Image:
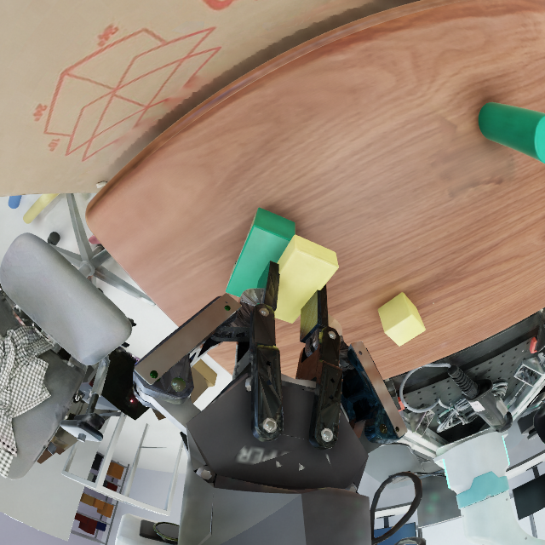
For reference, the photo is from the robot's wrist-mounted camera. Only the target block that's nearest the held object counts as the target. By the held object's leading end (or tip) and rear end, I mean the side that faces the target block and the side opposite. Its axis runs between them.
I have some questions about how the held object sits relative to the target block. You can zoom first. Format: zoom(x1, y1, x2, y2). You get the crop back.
zoom(180, 130, 450, 400)
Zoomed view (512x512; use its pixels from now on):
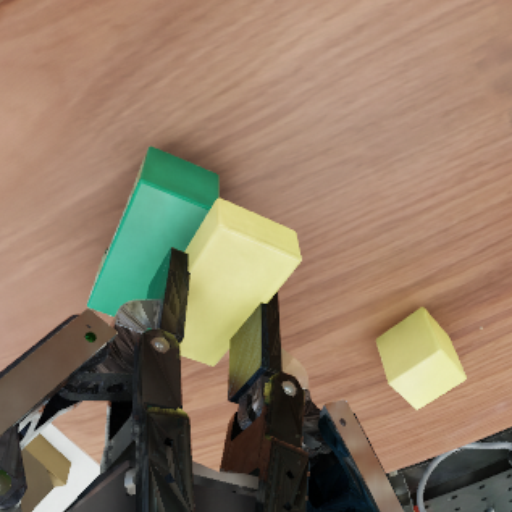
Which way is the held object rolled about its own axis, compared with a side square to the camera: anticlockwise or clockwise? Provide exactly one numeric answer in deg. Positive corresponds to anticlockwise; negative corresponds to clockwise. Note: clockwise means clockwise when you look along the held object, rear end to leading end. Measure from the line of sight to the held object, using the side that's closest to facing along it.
-24.5
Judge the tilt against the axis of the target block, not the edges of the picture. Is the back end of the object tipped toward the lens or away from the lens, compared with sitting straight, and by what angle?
Away from the lens, 6.7°
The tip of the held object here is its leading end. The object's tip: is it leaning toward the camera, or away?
toward
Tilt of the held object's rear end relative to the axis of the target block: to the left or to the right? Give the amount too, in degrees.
left, 0.6°
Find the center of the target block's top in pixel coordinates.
[147, 263]
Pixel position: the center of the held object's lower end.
[215, 275]
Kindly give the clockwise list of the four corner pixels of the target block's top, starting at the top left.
[139, 178], [221, 212], [153, 333], [84, 306]
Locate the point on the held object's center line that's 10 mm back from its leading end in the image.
[214, 295]
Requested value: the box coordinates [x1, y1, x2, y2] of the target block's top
[84, 178, 221, 333]
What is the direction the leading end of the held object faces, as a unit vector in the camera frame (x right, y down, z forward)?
[0.09, -0.67, 0.74]
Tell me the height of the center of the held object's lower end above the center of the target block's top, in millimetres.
5.4 mm
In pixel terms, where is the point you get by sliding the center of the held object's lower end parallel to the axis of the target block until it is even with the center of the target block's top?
[216, 266]
